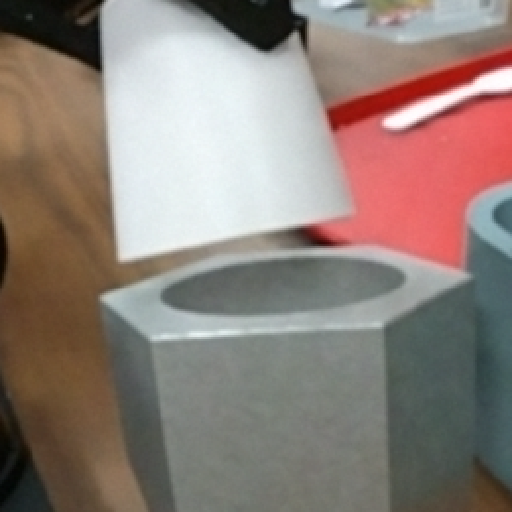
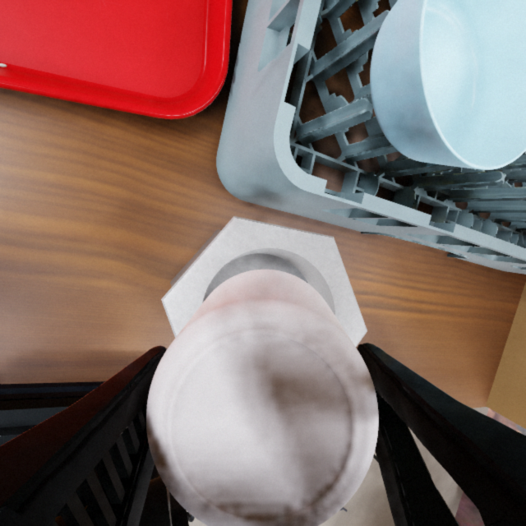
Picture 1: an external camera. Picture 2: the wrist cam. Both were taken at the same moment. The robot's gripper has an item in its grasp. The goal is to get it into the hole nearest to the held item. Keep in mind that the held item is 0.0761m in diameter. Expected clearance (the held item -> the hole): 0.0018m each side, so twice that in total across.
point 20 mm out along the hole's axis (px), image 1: (277, 221)
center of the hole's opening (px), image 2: (270, 316)
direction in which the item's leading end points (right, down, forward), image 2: [0.01, 0.05, 1.00]

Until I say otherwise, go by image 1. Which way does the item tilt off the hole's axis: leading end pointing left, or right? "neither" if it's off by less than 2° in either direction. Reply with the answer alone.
right

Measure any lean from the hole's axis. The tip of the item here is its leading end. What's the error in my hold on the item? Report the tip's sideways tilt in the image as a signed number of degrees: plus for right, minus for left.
6°

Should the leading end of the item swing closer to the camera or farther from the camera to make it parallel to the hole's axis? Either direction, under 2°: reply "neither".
farther

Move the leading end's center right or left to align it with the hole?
right

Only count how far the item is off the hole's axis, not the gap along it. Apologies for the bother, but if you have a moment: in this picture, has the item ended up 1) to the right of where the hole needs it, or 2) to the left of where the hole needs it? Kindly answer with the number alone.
2
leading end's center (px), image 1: (237, 237)
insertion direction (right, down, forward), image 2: [-0.17, 0.05, 0.98]
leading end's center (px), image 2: (264, 342)
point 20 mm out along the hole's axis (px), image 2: (278, 321)
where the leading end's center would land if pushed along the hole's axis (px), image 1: (242, 286)
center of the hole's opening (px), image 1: (282, 281)
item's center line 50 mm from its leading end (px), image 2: (263, 374)
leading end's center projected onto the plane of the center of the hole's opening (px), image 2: (259, 336)
